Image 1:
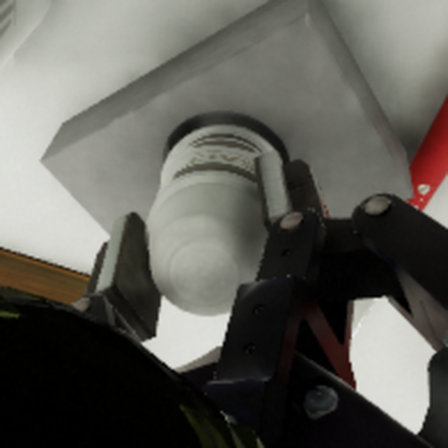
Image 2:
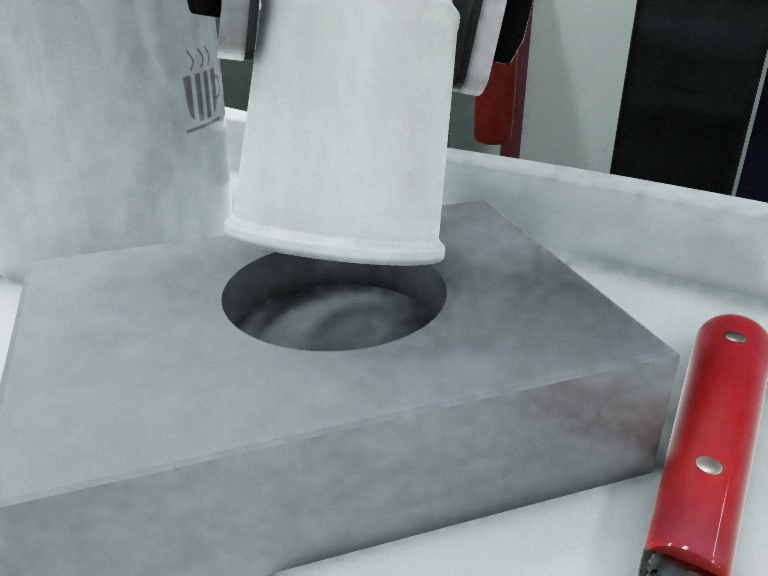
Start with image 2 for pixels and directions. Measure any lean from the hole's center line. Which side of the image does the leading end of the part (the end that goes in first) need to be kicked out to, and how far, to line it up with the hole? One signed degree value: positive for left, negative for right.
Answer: -9°
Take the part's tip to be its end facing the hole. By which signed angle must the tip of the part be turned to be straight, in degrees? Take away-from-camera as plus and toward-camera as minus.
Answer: +18°
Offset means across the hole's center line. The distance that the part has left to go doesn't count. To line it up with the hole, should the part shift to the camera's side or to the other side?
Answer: the other side
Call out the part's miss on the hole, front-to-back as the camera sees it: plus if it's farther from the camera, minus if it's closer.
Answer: -1 mm
